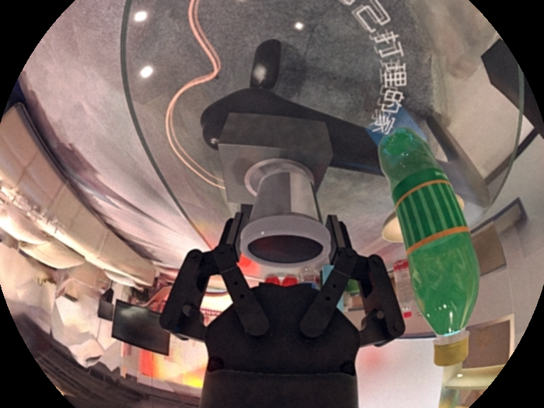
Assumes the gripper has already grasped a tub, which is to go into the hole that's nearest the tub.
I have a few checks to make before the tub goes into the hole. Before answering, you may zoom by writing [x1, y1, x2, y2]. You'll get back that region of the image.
[210, 130, 380, 300]
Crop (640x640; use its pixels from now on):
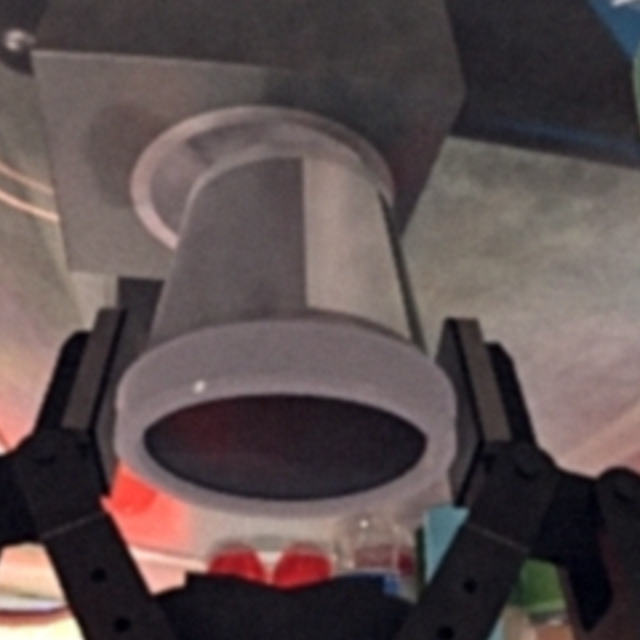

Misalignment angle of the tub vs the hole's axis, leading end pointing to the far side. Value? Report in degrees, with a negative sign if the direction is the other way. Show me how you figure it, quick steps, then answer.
If it were straight, the tub would be seen about 53° from end-on
It's seen about 47° from end-on
Its rear end leans 53 - 47 = 6° to the near side, so its leading end points to the far side
=> +6

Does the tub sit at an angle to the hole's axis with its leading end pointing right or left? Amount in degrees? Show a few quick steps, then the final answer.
Leading end at [289, 212]
50 mm back along its center line: [286, 384]
If it were straight, that would be at [287, 394]
The difference has a component of 1.8 px left
At about 4.61 px/mm, that's 1.8 / 4.61 = 0.4 mm
Its rear end leans asin(0.4 / 50) = 0° that way
=> 0°

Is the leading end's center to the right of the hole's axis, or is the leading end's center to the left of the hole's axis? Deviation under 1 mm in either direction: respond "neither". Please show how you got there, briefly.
Leading end at [289, 212], hole at [262, 200]
Gap along the axis ≈ 7.0 mm
Pushed straight in, it lands at [289, 191]
Its miss has a component of 27.1 px right
Scale that way ≈ 3.8 px/mm
Offset = 27.1 / 3.8 = 7.1 mm
=> Right

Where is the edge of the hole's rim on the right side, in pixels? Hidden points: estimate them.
[374, 203]

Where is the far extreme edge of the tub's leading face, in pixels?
[286, 274]

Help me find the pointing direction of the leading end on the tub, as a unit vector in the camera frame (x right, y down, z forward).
[0.06, -0.79, 0.61]
